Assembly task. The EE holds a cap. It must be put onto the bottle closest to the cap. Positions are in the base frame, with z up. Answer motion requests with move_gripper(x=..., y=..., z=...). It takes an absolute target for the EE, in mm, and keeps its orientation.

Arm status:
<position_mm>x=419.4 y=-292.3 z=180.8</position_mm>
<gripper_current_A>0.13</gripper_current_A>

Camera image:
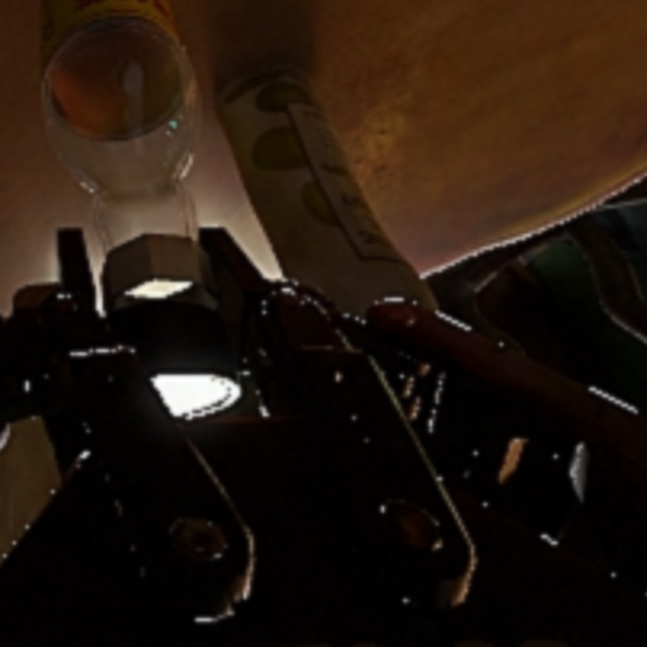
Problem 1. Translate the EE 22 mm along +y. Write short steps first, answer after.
Now at x=419.4 y=-292.3 z=180.8
Move by x=0.0 y=22.0 z=0.0
x: 419.4 + 0.0 = 419.4
y: -292.3 + 22.0 = -270.3
z: 180.8 + 0.0 = 180.8
=> move_gripper(x=419.4, y=-270.3, z=180.8)
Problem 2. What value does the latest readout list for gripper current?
0.13 A
